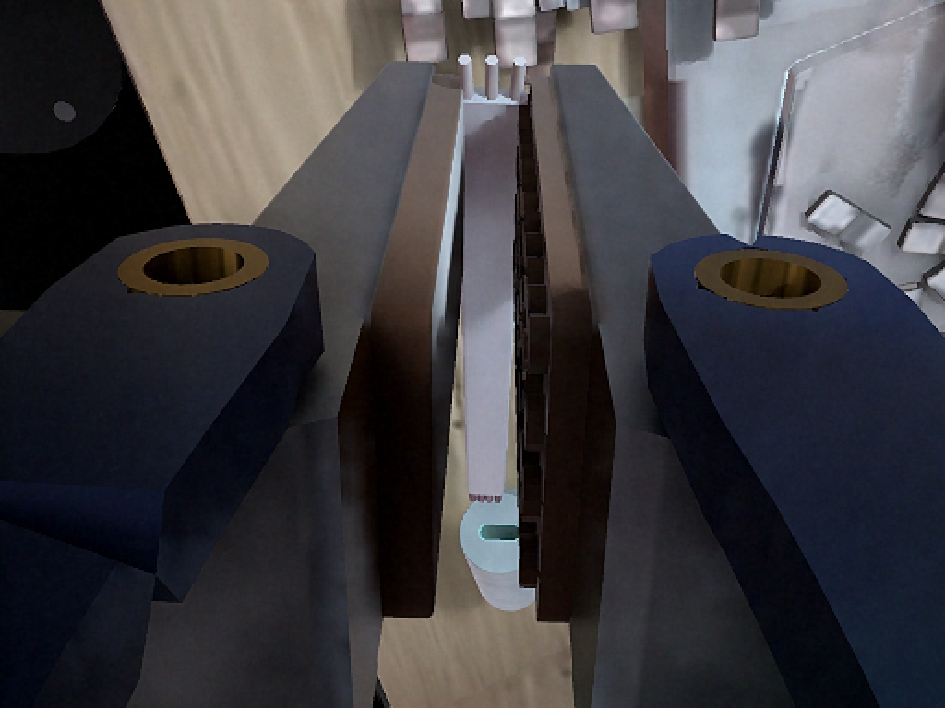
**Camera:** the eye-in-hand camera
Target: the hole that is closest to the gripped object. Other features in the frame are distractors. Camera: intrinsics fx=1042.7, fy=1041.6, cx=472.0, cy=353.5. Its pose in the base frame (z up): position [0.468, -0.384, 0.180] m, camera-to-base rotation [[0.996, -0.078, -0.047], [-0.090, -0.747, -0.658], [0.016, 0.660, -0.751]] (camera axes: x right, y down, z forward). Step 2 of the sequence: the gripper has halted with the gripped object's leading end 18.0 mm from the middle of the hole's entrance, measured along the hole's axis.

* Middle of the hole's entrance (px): (500, 532)
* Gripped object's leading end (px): (485, 499)
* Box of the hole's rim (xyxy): [480, 524, 519, 540]
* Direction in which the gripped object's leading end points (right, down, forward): [0.01, 0.47, 0.88]
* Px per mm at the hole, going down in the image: 5.0
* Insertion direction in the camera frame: [0.07, 0.37, 0.93]
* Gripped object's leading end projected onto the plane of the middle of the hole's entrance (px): (490, 521)
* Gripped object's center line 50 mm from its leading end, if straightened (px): (462, 412)
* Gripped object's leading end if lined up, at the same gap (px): (495, 511)
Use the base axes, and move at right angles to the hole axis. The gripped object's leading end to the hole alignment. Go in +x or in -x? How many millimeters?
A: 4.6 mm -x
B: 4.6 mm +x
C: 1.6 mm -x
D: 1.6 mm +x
D
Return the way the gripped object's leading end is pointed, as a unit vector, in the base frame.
[-0.07, -0.93, -0.36]
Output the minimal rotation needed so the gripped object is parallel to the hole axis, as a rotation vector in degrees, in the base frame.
[6, -2, 4]
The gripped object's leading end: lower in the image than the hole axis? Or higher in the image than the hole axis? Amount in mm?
Higher, 2.3 mm
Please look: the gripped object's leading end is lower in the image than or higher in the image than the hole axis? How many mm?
Higher, 2.3 mm
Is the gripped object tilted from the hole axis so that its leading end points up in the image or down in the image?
Down
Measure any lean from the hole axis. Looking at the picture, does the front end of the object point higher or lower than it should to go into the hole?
lower
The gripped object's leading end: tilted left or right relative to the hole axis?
Left
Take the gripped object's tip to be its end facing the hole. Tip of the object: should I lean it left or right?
Right.
